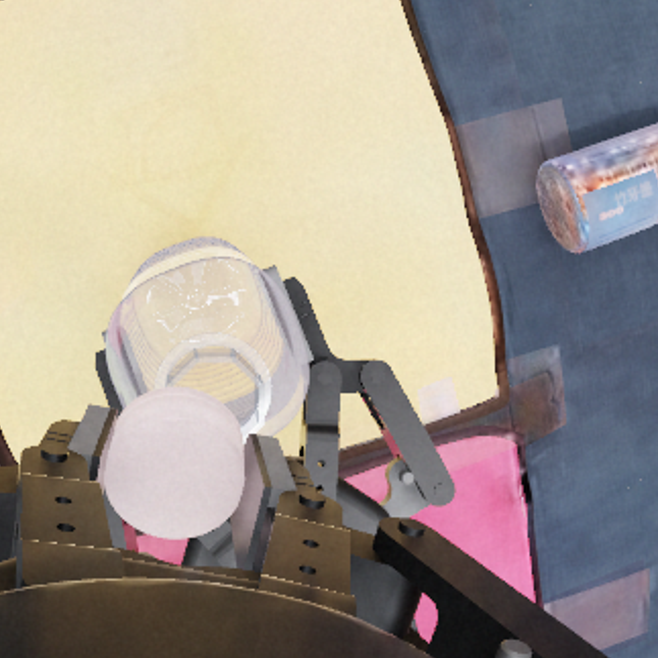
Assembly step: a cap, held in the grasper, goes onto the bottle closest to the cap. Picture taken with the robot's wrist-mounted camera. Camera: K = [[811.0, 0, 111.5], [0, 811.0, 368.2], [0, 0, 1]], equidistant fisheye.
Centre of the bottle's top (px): (215, 406)
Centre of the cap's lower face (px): (177, 447)
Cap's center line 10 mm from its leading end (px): (175, 467)
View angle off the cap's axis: 28.2°
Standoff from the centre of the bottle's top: 11 mm
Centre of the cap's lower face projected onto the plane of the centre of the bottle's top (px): (177, 434)
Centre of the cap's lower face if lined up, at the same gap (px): (217, 417)

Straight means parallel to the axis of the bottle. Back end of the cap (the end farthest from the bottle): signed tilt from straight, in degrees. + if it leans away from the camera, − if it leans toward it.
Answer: 10.0°

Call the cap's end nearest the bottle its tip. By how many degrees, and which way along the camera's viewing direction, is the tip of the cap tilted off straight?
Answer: 10.0° toward the camera

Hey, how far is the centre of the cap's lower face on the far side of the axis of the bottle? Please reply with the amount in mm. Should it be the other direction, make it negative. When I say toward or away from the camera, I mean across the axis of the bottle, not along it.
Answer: 6

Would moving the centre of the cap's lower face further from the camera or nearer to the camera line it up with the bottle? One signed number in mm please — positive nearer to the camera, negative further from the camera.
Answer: 6

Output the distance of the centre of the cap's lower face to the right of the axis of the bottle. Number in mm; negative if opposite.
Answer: -10

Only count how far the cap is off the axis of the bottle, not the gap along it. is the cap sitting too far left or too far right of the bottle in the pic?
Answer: too far left

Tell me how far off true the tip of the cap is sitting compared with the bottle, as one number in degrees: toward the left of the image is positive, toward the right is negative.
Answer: -3.6°

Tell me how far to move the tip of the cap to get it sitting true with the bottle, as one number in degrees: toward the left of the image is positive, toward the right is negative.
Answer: 3.6°
